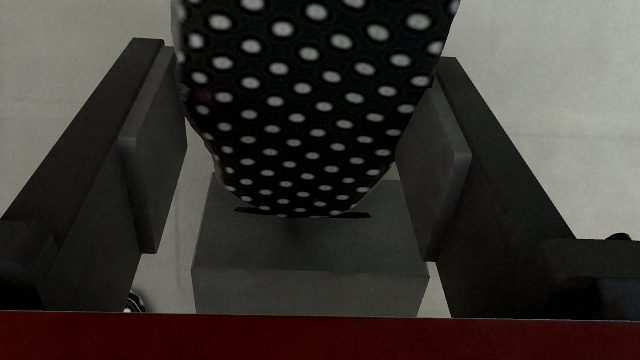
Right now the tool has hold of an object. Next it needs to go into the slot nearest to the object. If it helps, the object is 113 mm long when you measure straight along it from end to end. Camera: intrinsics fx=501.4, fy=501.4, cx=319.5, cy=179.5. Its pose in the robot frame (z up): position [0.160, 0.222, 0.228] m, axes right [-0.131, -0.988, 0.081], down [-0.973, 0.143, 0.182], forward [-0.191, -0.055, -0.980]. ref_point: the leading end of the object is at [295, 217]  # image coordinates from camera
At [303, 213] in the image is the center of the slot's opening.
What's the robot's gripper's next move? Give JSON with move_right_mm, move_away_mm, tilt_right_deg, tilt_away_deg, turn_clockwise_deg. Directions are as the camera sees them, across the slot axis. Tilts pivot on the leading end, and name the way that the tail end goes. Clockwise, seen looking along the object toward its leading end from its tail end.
{"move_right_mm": 2.6, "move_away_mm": 2.9, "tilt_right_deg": 0, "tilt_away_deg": 22, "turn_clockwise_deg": 0}
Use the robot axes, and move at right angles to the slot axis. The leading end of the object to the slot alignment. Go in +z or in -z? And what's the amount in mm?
-z, 2.4 mm
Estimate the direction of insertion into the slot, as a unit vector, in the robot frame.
[-0.85, 0.15, -0.50]
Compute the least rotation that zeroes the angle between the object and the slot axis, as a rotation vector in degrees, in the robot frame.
[4, 22, -1]
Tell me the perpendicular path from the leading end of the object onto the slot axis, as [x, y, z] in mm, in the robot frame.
[0.8, -3.0, -2.4]
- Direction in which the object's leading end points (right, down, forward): [-0.07, 0.46, 0.89]
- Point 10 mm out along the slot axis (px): [305, 191]
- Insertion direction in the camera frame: [-0.08, 0.76, 0.64]
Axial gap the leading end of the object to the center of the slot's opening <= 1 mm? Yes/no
Yes
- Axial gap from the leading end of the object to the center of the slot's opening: 0.7 mm
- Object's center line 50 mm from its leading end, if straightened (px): [304, 85]
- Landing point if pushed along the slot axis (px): [295, 218]
